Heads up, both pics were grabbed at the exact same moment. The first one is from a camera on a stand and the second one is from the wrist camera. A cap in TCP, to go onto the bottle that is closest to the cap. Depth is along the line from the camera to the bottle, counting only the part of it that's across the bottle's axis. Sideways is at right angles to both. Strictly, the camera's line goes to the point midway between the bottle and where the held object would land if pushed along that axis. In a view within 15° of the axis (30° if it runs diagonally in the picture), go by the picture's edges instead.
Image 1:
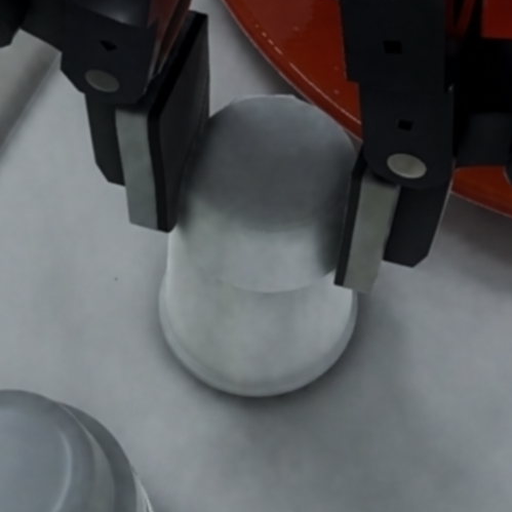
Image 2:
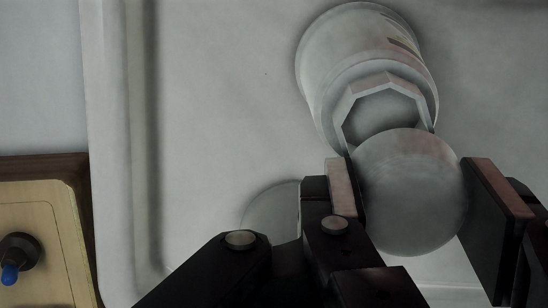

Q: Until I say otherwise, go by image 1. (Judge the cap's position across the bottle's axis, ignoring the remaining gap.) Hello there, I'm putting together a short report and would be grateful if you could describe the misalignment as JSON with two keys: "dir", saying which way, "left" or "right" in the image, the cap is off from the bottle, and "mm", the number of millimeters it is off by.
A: {"dir": "right", "mm": 1.0}
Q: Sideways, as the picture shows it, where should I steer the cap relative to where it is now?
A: Further left
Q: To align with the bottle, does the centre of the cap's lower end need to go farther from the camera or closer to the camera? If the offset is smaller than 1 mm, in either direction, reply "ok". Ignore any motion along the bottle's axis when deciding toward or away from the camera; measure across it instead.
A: farther
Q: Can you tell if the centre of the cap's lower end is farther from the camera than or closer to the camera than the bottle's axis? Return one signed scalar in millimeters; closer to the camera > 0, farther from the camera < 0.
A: 14.5
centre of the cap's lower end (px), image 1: (269, 207)
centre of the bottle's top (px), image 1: (267, 150)
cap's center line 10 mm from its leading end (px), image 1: (271, 177)
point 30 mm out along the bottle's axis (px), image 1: (273, 52)
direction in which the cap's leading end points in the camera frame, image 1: [-0.12, 0.56, 0.82]
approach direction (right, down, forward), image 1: [-0.12, 0.55, 0.83]
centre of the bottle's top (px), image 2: (384, 130)
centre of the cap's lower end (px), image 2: (400, 184)
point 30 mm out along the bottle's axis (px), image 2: (404, 178)
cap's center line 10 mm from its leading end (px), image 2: (407, 201)
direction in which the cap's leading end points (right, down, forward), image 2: [0.01, -0.38, 0.92]
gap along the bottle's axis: 4.5 mm
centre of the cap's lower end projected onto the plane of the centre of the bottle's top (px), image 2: (398, 177)
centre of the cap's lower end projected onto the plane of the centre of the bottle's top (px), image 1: (268, 220)
